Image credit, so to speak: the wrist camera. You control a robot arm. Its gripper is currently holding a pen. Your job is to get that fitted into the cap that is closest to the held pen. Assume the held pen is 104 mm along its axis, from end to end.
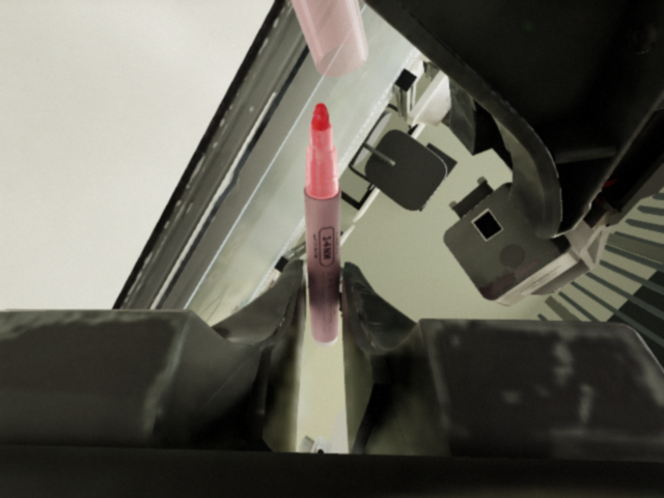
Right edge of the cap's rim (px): (364, 50)
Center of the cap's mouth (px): (342, 59)
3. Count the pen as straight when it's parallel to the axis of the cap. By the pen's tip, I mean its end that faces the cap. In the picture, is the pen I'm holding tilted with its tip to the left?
No
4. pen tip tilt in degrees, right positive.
19
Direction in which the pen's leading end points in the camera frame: [0.00, -0.73, -0.69]
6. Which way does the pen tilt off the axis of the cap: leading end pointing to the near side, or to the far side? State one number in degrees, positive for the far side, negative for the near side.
14
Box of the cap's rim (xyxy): [319, 43, 364, 74]
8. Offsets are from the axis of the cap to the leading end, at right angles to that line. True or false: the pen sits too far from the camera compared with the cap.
False
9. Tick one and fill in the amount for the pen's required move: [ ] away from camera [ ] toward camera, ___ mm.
Away from camera, 0.9 mm
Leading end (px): (321, 103)
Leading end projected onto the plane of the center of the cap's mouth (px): (310, 74)
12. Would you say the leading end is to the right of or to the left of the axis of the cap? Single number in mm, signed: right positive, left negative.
-8.2
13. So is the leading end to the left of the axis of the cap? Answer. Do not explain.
Yes
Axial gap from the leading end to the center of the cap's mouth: 8.5 mm
